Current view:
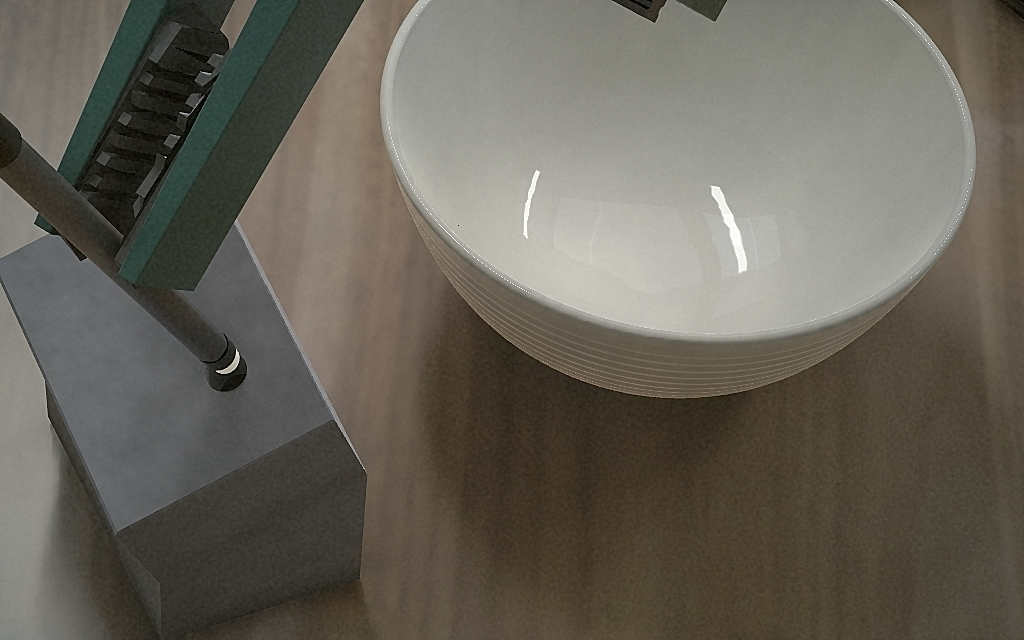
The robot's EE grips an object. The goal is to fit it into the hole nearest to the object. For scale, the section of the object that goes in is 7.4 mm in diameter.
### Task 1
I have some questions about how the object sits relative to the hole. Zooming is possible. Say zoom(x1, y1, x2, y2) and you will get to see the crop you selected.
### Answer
zoom(190, 290, 310, 410)
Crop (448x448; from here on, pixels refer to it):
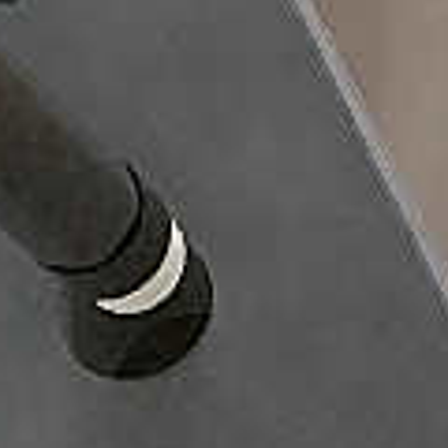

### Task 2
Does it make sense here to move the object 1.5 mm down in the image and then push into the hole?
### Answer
Not yet. Swing the object's rear end 3.5 degrees right and 4.6 degrees up in the image, pivoting on its leading end. Then make that move, and push it straight in.
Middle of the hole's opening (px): (134,304)
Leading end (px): (135,263)
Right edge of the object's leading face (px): (189,259)
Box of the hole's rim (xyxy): [55, 229, 213, 379]
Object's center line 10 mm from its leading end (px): (79,210)
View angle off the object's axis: 25.1 degrees
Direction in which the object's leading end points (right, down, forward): [0.21, 0.31, 0.93]
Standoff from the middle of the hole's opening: 2.2 mm
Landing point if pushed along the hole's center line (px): (145,278)
